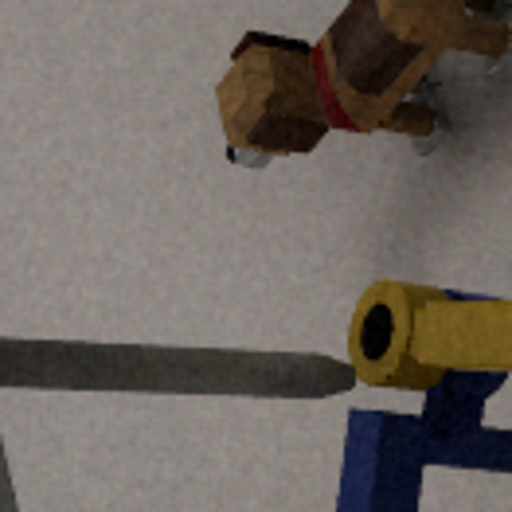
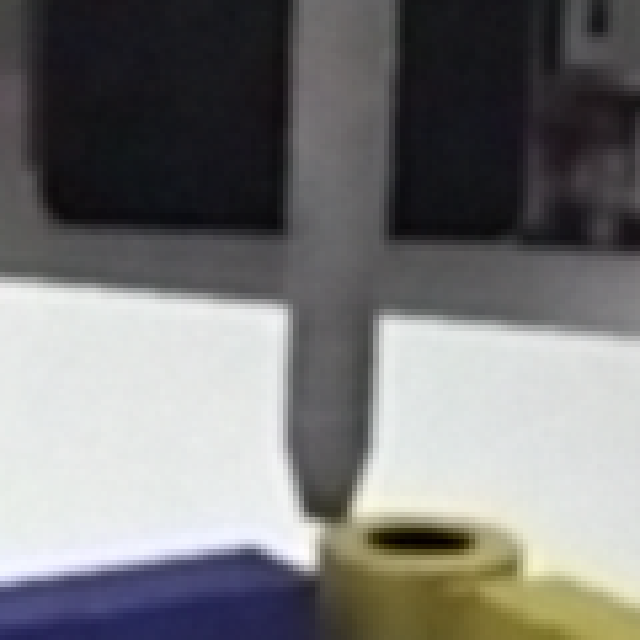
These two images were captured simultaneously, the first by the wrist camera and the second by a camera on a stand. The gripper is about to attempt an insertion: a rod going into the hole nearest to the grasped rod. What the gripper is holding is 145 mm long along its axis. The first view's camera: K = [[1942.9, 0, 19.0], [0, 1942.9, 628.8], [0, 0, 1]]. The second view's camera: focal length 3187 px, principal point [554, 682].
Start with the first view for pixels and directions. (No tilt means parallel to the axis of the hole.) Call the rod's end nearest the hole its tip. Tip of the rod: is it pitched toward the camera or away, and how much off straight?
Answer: Away, 5°
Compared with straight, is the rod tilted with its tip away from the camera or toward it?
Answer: It's tilted with its tip away from the camera.
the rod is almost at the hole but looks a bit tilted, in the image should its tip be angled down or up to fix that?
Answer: its tip should be angled down.
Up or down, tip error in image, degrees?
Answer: Up 3°
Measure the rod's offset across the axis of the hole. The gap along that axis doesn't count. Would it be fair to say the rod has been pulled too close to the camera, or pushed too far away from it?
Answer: pushed
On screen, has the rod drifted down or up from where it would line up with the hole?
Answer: Down
